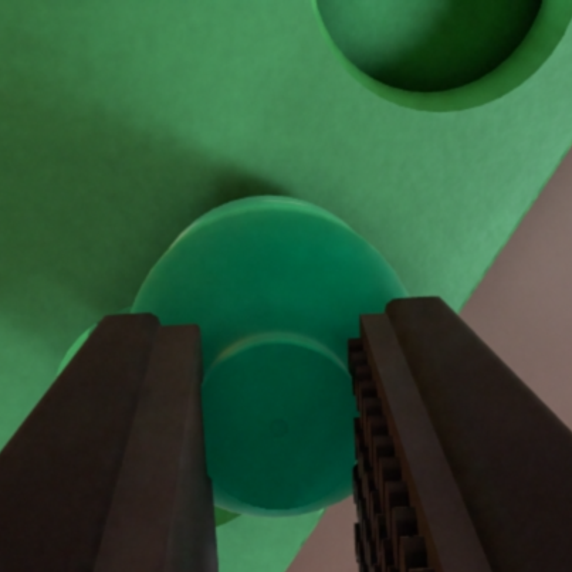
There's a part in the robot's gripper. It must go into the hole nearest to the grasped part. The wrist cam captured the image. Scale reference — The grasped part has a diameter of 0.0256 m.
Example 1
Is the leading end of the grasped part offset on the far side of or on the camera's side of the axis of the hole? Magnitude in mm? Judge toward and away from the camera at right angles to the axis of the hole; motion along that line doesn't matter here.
camera's side, 16.8 mm
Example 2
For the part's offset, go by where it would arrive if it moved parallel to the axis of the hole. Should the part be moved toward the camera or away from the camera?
away from the camera
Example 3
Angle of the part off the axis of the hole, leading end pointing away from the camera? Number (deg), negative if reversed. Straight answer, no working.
+3
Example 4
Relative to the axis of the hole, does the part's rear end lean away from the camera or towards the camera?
towards
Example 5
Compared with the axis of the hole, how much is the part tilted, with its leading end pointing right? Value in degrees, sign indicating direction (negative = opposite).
-3
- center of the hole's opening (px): (169, 421)
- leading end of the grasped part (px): (268, 317)
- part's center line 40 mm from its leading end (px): (278, 425)
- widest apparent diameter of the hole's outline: 243 px
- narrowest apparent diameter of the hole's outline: 229 px
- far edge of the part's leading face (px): (234, 428)
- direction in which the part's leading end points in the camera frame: [-0.03, -0.36, 0.93]
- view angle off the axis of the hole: 18°
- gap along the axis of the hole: 10.4 mm
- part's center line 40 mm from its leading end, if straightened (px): (244, 440)
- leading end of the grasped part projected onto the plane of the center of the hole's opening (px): (273, 294)
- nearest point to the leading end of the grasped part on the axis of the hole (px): (158, 451)
